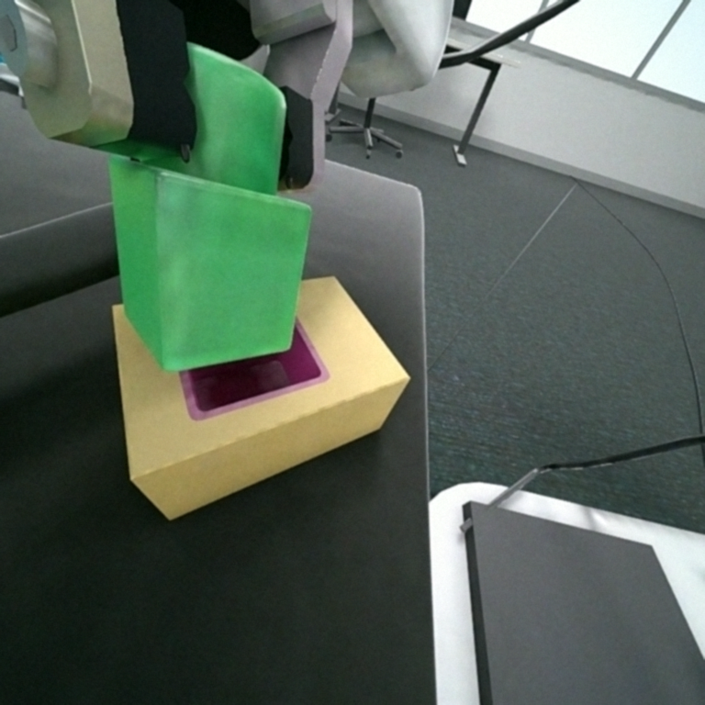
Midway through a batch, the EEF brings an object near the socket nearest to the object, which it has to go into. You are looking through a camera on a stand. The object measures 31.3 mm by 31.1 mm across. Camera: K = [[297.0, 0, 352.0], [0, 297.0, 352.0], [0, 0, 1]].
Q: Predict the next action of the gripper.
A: Tilt the object's tail end 9 degrees left and 20 degrees closer to the camera, pivoting on its lower end. Roll it 11 degrees clockwise, as seen from its tail end. Move the object 9.5 mm right and 1.7 mm farther from the camera. Then guide it straight in.
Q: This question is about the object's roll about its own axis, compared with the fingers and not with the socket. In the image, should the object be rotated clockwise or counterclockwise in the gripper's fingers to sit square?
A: counterclockwise
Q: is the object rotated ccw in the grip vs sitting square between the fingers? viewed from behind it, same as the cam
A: no
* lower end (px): (210, 334)
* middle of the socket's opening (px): (248, 347)
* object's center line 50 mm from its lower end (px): (217, 100)
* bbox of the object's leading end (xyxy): [122, 308, 292, 376]
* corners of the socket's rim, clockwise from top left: (174, 320), (282, 302), (324, 376), (198, 414)
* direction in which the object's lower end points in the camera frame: [-0.23, 0.87, 0.43]
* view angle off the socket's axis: 41 degrees
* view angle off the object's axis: 64 degrees
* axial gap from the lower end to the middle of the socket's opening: 9.0 mm
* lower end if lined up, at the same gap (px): (247, 326)
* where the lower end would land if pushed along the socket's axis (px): (214, 355)
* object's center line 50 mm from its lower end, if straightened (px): (164, 90)
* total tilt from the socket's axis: 22 degrees
